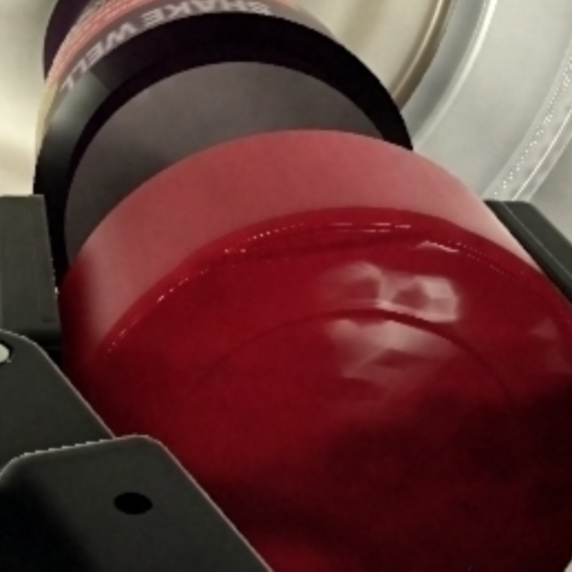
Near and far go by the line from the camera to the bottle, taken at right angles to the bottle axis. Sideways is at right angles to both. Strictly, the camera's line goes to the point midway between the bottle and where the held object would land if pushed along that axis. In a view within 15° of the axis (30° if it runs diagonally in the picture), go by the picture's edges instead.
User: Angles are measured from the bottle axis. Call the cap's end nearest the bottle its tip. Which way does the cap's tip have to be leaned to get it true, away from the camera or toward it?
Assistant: Away
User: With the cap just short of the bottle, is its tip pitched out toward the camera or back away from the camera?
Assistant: Out toward the camera
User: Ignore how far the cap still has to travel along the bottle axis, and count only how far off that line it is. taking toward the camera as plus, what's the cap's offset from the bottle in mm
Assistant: -3 mm
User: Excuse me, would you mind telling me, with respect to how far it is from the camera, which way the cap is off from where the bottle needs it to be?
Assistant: Too far from the camera
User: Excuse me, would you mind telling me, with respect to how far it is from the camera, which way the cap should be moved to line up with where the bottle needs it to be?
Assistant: Nearer the camera
